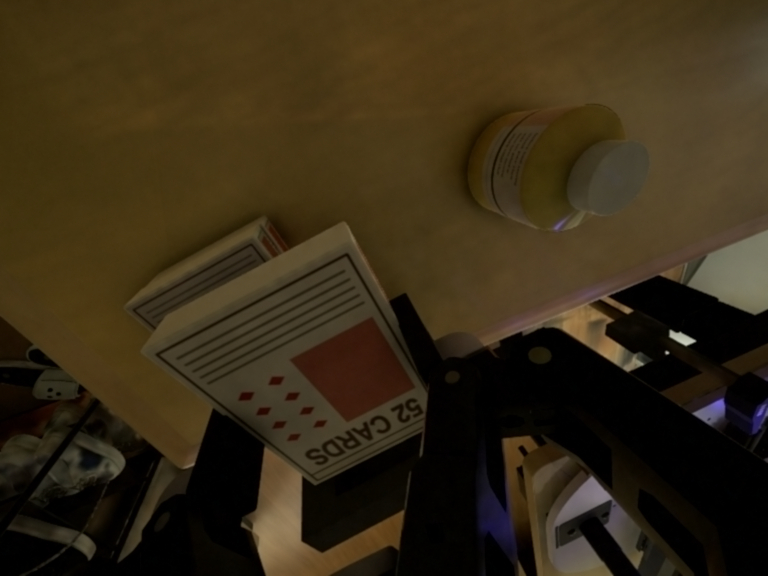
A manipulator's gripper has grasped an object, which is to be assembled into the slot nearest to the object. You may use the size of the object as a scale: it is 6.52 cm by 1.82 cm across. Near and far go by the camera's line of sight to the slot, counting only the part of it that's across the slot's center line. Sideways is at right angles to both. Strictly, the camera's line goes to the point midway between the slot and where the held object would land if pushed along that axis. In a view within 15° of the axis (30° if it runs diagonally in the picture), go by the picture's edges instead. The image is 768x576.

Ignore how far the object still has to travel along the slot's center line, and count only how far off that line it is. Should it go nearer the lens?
No
